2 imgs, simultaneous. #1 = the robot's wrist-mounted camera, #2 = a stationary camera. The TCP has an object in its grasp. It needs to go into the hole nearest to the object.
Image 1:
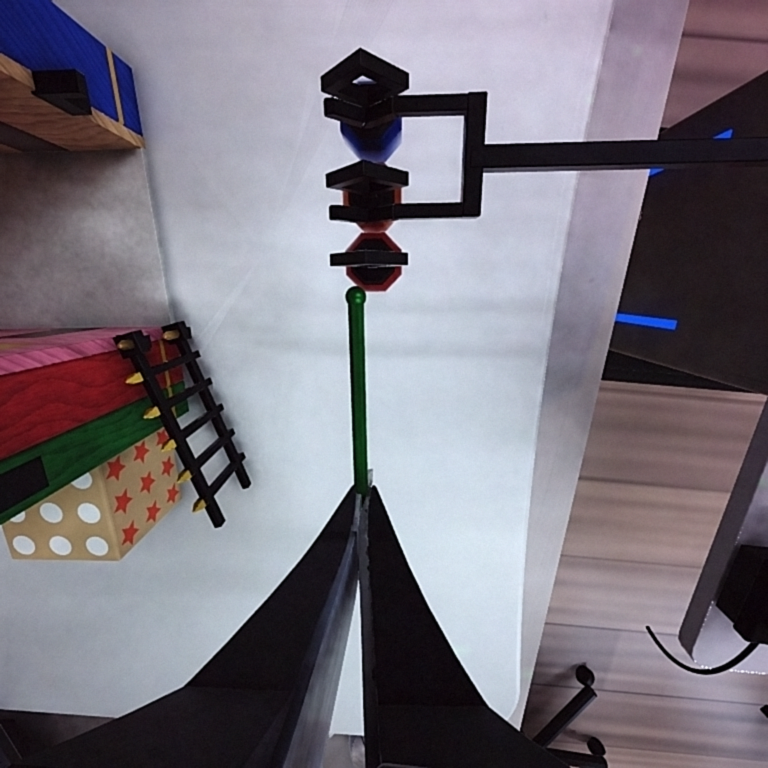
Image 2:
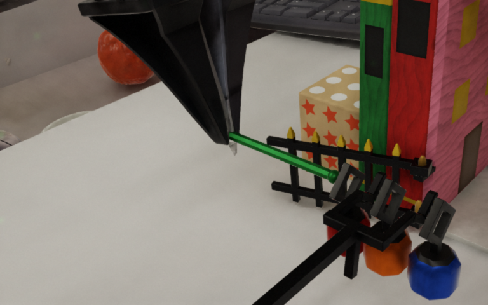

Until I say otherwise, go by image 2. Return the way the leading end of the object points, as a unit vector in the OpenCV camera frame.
[0.70, 0.30, -0.65]
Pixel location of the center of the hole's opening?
[384, 200]
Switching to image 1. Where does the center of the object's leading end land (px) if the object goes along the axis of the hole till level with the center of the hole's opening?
[352, 188]
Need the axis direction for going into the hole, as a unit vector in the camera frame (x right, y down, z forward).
[-0.01, -0.96, -0.28]
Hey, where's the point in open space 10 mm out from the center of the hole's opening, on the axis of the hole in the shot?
[368, 233]
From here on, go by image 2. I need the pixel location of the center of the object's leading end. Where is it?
[340, 179]
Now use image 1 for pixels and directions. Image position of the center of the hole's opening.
[367, 186]
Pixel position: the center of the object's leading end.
[355, 285]
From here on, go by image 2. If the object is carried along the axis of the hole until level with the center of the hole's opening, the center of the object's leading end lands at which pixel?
[390, 199]
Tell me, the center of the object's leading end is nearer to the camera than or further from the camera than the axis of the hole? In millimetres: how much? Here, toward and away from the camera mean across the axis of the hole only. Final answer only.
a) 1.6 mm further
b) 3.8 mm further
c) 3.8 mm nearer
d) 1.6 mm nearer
b
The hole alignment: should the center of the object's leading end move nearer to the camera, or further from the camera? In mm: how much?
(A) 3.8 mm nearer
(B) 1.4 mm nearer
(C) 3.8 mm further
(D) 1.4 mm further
A
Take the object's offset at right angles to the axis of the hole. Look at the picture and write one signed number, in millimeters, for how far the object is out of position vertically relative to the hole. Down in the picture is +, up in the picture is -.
-1.1 mm
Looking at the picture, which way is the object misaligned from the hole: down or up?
Up
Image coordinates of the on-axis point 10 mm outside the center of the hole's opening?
[360, 190]
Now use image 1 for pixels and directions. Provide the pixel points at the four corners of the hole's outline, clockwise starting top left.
[341, 187], [365, 180], [393, 186], [369, 192]
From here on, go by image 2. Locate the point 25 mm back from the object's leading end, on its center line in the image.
[290, 159]
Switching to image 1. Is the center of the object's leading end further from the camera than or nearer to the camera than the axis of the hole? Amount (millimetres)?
2.0 mm further
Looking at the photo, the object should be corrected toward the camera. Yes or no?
Yes
